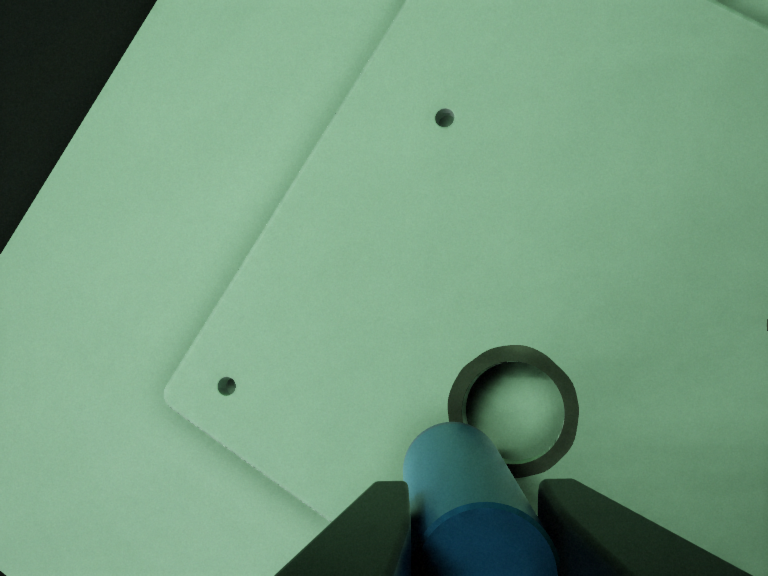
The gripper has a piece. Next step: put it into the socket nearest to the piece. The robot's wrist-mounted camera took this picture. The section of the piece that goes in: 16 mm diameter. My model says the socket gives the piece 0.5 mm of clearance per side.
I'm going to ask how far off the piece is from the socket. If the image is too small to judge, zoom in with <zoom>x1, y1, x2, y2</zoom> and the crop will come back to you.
<zoom>290, 176, 690, 576</zoom>
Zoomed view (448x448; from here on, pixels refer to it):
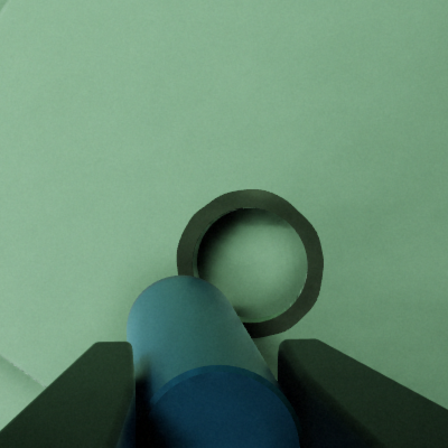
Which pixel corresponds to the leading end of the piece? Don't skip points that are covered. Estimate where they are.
(181, 329)
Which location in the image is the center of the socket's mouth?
(248, 265)
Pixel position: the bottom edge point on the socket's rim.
(249, 323)
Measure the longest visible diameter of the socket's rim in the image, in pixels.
118 px
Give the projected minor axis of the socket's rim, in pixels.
113 px
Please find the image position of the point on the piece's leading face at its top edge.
(181, 274)
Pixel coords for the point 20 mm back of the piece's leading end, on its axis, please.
(193, 366)
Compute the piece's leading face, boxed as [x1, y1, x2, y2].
[126, 274, 237, 384]
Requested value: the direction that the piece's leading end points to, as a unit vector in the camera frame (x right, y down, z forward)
[0.01, -0.01, 1.00]
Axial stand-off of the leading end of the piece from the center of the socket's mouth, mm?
Can't tell exactly from nearly end-on: about 1 to 17 mm. A look from the side would settle it.
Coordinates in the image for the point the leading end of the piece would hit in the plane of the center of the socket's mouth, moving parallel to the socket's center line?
(186, 325)
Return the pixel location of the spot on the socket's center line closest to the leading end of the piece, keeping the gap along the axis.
(247, 266)
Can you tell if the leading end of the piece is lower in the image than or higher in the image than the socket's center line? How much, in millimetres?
Lower, 9.1 mm
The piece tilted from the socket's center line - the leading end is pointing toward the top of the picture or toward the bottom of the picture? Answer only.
Up
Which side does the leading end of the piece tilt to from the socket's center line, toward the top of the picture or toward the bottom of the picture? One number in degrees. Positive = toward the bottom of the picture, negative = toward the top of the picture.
-6.6
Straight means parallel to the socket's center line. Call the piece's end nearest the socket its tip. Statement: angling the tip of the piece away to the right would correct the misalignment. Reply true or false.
true
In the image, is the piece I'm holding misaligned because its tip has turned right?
No
